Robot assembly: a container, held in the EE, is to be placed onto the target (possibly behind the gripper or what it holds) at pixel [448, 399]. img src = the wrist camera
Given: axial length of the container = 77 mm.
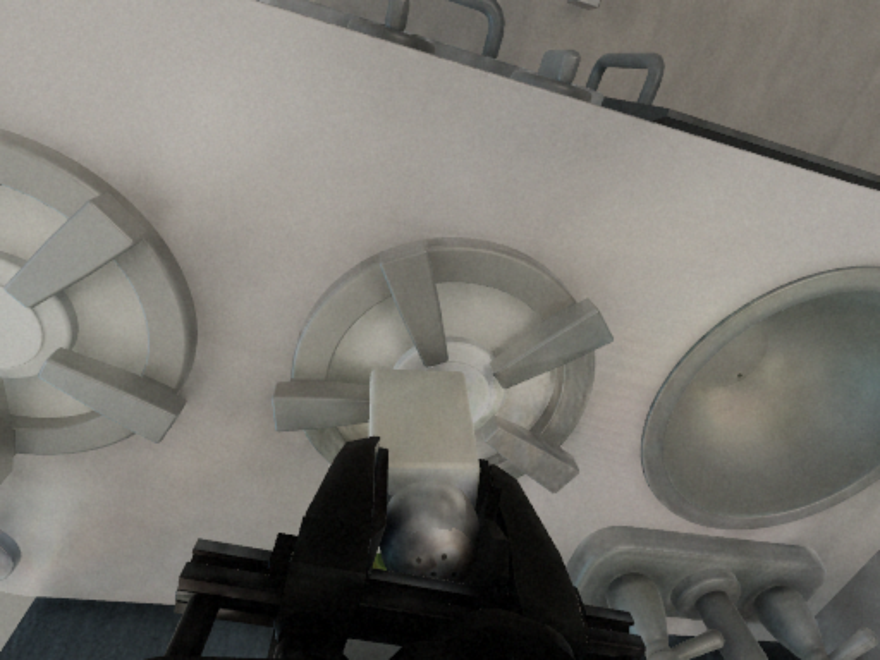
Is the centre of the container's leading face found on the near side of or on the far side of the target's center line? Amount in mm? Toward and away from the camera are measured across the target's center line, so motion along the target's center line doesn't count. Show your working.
Leading end at [416, 411], target at [448, 399]
Gap along the axis ≈ 18.6 mm
Pushed straight on, it lands at [413, 383]
Its miss has a component of 20.7 px to the near side
Scale that way ≈ 1.96 px/mm
Offset = 20.7 / 1.96 = 10.6 mm
Answer: 10.6 mm to the near side

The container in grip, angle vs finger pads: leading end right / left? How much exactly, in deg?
0°

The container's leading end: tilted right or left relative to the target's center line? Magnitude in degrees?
0°

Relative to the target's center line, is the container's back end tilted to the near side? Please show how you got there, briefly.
Leading end at [416, 411]
50 mm back along its center line: [421, 496]
If it were straight, that would be at [425, 517]
The difference has a component of 19.6 px to the near side
At about 2.46 px/mm, that's 19.6 / 2.46 = 8.0 mm
Its back end leans asin(8.0 / 50) = 9° that way, so its leading end points to the far side
Answer: yes

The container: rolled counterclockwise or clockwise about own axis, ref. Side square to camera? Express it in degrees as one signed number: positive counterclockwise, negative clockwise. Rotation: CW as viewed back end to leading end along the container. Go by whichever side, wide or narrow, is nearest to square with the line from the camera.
-7

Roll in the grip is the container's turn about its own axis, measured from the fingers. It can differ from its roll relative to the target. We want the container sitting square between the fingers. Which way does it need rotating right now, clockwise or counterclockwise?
It needs rotating clockwise, by 12°.
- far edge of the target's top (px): [453, 432]
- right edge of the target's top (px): [491, 392]
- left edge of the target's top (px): [406, 405]
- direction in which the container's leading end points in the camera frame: [-0.08, -0.33, 0.94]
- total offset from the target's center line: 17.3 mm
